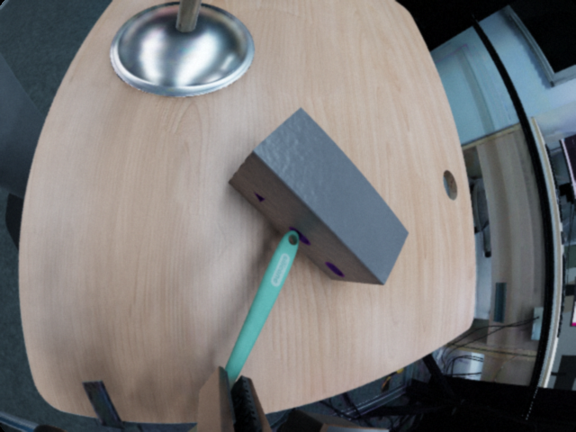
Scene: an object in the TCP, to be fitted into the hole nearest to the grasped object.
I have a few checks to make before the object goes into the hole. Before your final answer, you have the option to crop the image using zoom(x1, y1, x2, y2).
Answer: zoom(220, 200, 320, 300)
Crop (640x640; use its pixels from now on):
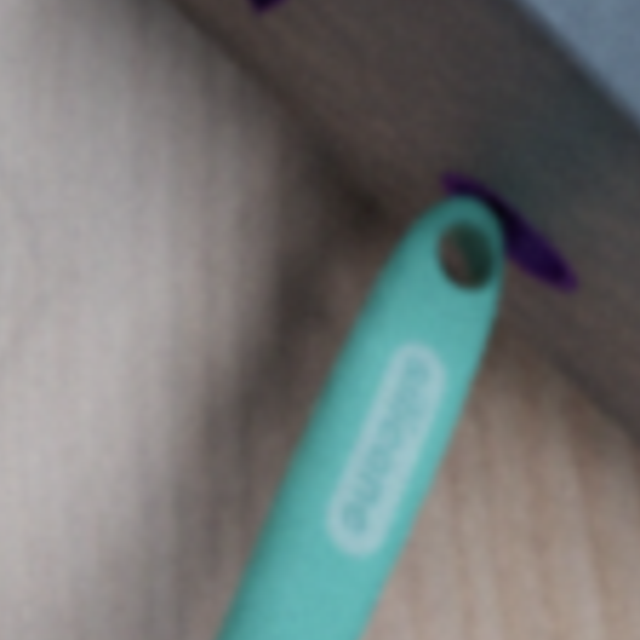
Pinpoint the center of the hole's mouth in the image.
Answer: (509, 233)
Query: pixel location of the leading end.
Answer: (477, 205)
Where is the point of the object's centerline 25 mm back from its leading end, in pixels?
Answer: (396, 393)
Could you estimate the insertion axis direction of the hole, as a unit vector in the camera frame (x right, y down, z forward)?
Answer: [0.57, -0.72, 0.39]
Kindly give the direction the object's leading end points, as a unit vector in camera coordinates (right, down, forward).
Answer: [0.36, -0.75, 0.56]
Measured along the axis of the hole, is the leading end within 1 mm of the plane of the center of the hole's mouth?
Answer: yes
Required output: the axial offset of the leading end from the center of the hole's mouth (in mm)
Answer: 0.4
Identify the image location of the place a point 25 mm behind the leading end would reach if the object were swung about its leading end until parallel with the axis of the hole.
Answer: (346, 379)
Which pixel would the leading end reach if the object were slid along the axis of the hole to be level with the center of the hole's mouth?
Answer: (479, 203)
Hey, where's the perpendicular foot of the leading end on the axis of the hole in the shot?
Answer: (507, 235)
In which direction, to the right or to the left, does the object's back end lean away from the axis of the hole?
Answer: right
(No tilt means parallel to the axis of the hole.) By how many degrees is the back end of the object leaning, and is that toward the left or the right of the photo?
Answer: 12°, toward the right.
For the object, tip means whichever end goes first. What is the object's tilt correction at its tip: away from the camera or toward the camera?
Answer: The tip needs 11° toward the camera.
